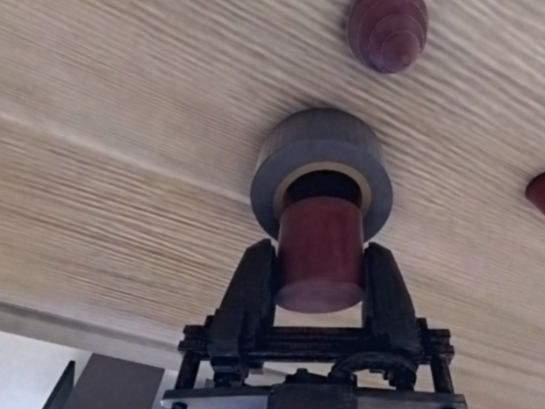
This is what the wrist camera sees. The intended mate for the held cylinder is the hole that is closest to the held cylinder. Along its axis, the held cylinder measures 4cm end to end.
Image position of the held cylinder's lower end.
(320, 220)
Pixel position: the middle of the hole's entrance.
(321, 204)
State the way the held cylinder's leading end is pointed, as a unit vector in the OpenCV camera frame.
[0.02, -0.85, 0.53]
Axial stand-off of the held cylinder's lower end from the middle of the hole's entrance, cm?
0.8 cm
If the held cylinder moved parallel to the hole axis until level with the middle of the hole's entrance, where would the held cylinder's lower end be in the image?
(321, 210)
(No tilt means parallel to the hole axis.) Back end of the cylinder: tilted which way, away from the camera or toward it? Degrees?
Away from the camera, 17°
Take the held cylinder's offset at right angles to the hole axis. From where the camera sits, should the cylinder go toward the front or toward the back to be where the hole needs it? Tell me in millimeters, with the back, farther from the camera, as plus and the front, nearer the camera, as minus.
-4 mm
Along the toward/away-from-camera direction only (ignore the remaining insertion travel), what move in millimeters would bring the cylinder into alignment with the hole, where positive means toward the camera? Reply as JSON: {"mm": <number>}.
{"mm": 4}
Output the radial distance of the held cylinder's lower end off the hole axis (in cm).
0.4 cm
